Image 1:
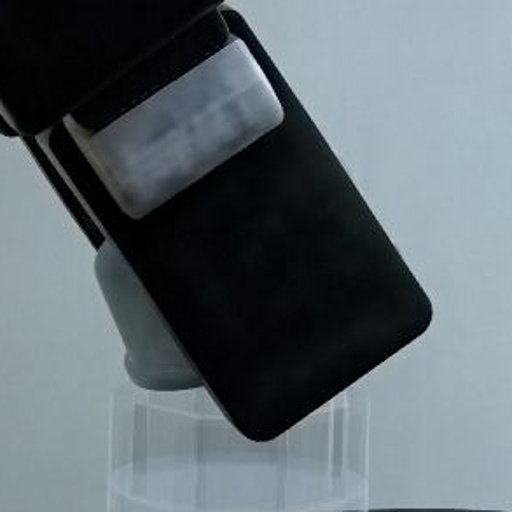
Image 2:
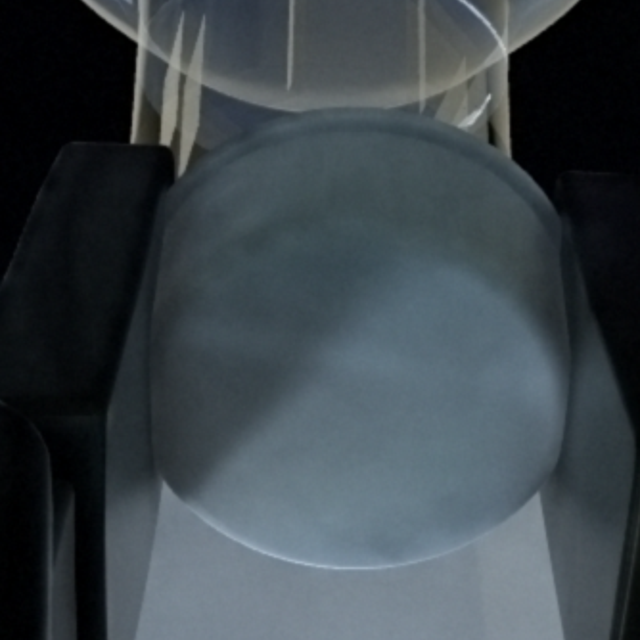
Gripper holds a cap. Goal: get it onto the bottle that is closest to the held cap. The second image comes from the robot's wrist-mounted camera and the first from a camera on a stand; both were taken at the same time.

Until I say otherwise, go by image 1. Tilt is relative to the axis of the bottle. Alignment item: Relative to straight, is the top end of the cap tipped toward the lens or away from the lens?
The top end is tipped 8° toward the lens.

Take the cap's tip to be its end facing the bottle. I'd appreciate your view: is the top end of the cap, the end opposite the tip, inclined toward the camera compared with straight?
Yes
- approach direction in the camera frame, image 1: [-0.04, 0.98, 0.17]

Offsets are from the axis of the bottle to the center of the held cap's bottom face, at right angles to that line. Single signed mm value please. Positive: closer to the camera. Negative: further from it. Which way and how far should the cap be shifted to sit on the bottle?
3.2

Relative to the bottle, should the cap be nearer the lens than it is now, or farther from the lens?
Nearer
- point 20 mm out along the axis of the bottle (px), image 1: (246, 193)
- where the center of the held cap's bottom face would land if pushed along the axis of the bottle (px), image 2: (358, 206)

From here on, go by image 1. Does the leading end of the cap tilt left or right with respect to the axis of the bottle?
right

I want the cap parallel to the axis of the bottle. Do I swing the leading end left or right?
left
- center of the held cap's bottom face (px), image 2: (357, 299)

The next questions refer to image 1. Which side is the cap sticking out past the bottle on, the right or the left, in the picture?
right

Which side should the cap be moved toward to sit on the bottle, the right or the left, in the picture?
left
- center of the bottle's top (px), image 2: (321, 181)
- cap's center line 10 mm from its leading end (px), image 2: (355, 393)
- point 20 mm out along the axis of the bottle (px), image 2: (316, 457)
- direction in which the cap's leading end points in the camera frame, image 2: [-0.03, -0.59, 0.81]
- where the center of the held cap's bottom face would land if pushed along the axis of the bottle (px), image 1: (264, 388)
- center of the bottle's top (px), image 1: (240, 395)
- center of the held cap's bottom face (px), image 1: (266, 316)
